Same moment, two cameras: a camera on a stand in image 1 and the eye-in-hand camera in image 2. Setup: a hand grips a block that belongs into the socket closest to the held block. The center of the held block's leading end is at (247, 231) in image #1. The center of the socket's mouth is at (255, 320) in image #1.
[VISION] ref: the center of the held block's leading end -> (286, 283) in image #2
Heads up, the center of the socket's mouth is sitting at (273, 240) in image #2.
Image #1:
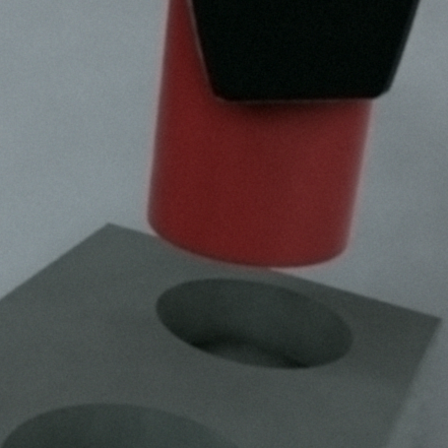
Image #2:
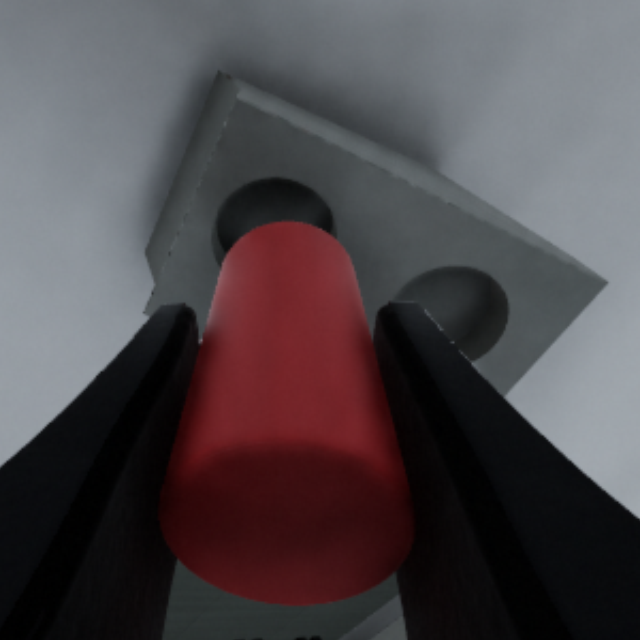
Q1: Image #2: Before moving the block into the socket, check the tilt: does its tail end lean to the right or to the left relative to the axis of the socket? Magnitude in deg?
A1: 1° left
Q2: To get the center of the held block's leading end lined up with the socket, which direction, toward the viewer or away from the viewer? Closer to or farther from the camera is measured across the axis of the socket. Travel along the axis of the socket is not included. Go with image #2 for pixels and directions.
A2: toward
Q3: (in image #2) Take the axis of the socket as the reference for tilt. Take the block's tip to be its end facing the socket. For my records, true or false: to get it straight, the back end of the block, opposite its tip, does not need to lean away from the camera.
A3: True
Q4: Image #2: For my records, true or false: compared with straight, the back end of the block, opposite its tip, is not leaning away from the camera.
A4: False
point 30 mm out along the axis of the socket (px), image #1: (294, 120)
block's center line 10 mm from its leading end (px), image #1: (257, 160)
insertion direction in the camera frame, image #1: [-0.18, 0.89, 0.43]
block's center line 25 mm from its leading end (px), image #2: (285, 352)
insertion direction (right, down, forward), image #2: [0.08, -0.45, 0.89]
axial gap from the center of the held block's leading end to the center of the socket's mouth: 15 mm
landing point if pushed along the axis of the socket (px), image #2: (285, 257)
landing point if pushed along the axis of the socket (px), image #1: (229, 326)
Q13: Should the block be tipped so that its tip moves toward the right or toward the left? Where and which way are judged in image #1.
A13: Its tip should move toward the left.
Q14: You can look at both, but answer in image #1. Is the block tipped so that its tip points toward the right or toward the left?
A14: Its tip points toward the right.
